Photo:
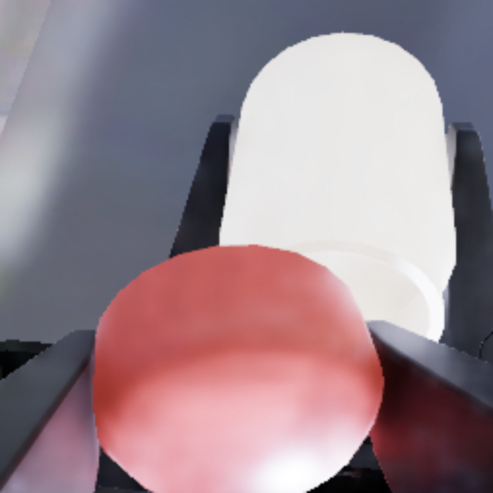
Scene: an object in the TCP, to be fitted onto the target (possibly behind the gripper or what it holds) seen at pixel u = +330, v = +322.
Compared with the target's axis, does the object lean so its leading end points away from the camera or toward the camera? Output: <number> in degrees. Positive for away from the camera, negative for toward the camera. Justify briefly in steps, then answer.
Leading end at (229, 351)
10 mm back along its center line: (236, 401)
If it were straight, that would be at (220, 403)
The difference has a component of 2.7 px toward the camera
At about 4.1 px/mm, that's 2.7 / 4.1 = 0.7 mm
Its tail end leans asin(0.7 / 10) = 4° that way, so its leading end points away from the camera
Final answer: 4
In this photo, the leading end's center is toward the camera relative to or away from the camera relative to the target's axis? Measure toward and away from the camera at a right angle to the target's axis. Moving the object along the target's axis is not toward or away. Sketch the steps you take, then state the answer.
Leading end at (229, 351), target at (330, 322)
Gap along the axis ≈ 6.9 mm
Pushed straight on, it lands at (234, 319)
Its miss has a component of 7.1 px away from the camera
Scale that way ≈ 4.26 px/mm
Offset = 7.1 / 4.26 = 1.7 mm
Final answer: Away
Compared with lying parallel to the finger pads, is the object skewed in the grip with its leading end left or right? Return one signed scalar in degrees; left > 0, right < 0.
1
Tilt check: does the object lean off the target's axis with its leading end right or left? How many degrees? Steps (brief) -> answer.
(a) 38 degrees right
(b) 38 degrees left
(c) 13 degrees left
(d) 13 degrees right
Leading end at (229, 351)
10 mm back along its center line: (236, 401)
If it were straight, that would be at (220, 403)
The difference has a component of 16.0 px right
At about 6.89 px/mm, that's 16.0 / 6.89 = 2.3 mm
Its tail end leans asin(2.3 / 10) = 13° that way, so its leading end points left
Final answer: c
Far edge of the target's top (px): (318, 388)
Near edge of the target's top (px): (345, 240)
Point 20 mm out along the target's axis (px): (326, 428)
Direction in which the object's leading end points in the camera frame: [-0.07, -0.66, 0.75]
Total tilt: 14 degrees
